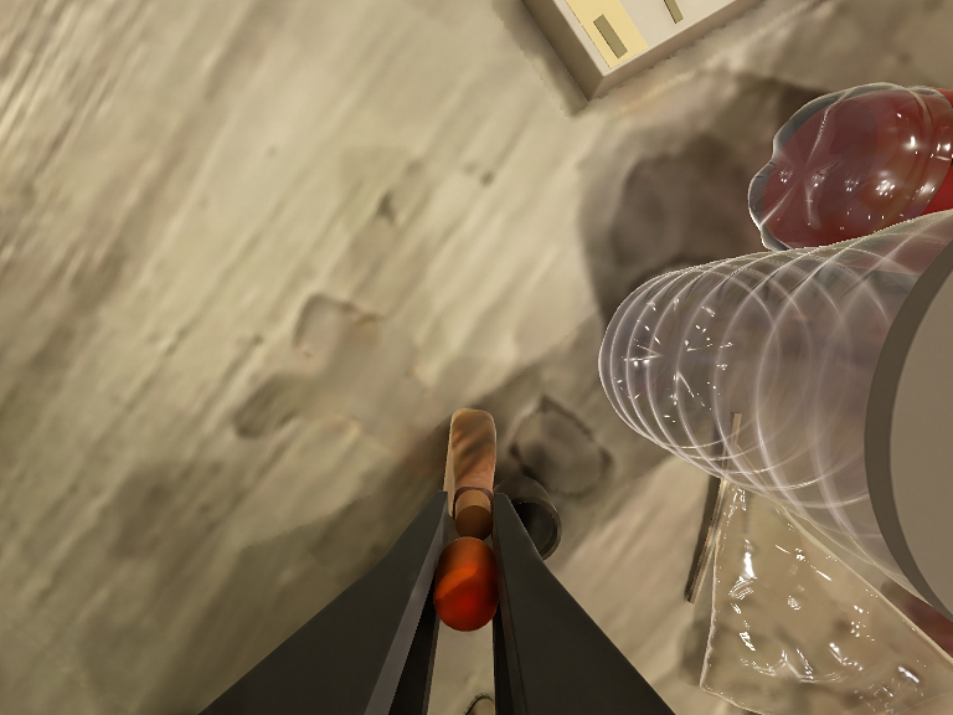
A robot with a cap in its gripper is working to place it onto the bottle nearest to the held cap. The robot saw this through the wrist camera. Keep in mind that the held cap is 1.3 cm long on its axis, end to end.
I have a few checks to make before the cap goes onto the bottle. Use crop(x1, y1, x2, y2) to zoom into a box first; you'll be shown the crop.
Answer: crop(390, 460, 550, 620)
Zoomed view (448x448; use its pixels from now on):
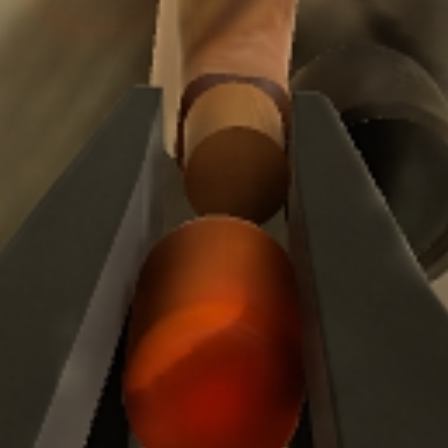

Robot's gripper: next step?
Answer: Tilt the cap's rear end 2.7° right and 3.5° farther from the camera, pivoting on its leading end. Move the cap 2 mm right and 3 mm closer to the camera. Then guide it straight on.
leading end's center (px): (218, 291)
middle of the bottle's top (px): (237, 178)
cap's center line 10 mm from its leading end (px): (214, 370)
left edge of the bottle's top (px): (183, 183)
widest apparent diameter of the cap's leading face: 166 px
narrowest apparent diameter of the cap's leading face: 164 px
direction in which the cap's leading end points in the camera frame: [0.00, -0.02, 1.00]
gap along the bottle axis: 12 mm
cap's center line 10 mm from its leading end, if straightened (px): (221, 378)
